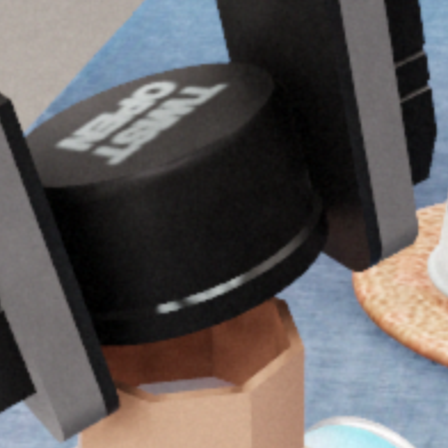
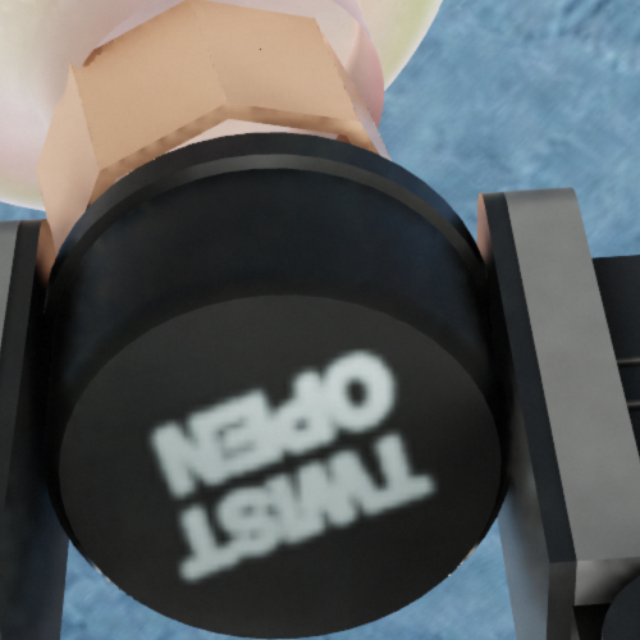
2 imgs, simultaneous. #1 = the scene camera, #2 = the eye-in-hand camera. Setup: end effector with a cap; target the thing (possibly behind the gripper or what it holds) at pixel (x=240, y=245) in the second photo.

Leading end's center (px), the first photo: [182, 262]
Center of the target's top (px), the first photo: [184, 335]
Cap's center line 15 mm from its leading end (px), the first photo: [140, 139]
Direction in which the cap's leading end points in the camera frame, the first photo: [0.30, 0.85, 0.44]
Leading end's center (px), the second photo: [270, 327]
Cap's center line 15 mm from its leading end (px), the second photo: [273, 457]
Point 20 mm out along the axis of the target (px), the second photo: [302, 431]
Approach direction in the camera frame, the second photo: [-0.26, -0.63, 0.73]
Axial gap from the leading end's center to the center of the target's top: 9.3 mm
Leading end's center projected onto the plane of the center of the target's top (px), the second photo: [242, 245]
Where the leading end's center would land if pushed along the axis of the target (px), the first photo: [186, 334]
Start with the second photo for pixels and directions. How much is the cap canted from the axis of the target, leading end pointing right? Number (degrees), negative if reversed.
+10
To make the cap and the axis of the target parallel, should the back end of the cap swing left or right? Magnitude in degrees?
Right, 10°
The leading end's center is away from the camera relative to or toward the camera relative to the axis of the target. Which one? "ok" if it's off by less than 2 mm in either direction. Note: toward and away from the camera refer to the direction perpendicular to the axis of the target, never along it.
ok
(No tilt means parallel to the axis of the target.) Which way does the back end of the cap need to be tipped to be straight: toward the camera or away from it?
The back end needs to be tipped away from the camera.
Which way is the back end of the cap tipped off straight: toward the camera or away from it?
The back end is tipped toward the camera.
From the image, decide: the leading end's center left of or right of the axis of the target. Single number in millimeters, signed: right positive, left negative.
+0.2
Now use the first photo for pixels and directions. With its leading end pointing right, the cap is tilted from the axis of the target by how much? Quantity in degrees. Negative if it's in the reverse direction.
+15
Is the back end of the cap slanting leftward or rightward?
It slants leftward.
